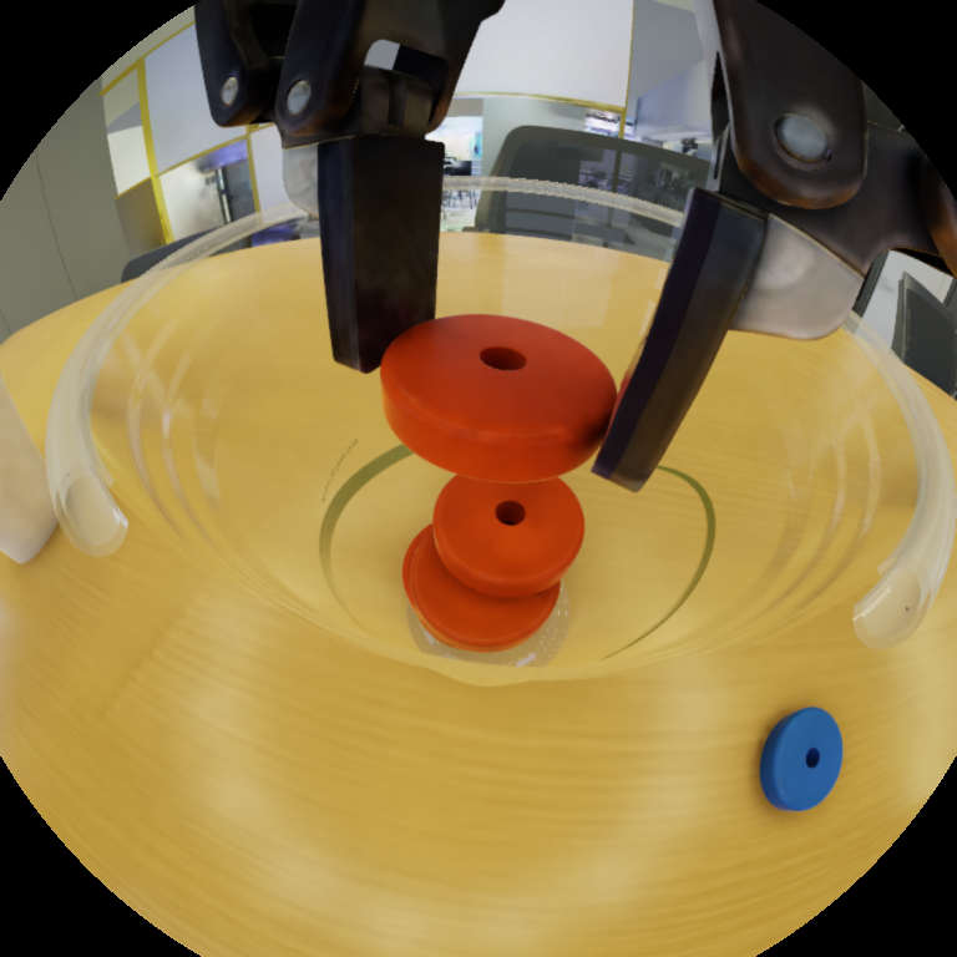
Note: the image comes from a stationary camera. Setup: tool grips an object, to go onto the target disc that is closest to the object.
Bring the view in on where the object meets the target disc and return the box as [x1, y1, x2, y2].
[330, 150, 750, 570]
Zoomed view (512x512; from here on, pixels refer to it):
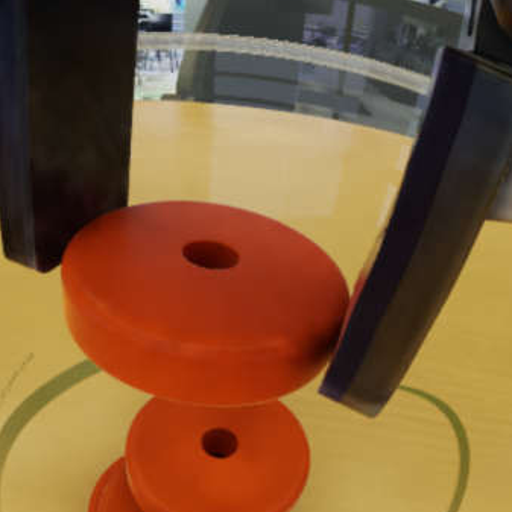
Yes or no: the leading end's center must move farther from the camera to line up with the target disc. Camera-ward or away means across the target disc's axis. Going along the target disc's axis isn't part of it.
yes
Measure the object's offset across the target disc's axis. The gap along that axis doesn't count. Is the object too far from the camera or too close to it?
Too close to the camera, by 3.4 mm.
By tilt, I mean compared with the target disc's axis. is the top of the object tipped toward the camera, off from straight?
no
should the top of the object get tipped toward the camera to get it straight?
yes
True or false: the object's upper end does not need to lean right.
true
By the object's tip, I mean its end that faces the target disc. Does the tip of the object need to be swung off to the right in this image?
Yes.
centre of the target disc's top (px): (219, 442)
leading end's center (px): (201, 310)
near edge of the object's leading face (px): (186, 410)
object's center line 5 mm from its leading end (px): (206, 280)
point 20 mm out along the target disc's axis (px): (230, 371)
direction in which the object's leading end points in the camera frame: [-0.10, 0.67, 0.73]
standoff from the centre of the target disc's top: 34.7 mm
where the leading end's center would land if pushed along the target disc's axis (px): (191, 453)
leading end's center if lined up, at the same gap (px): (240, 300)
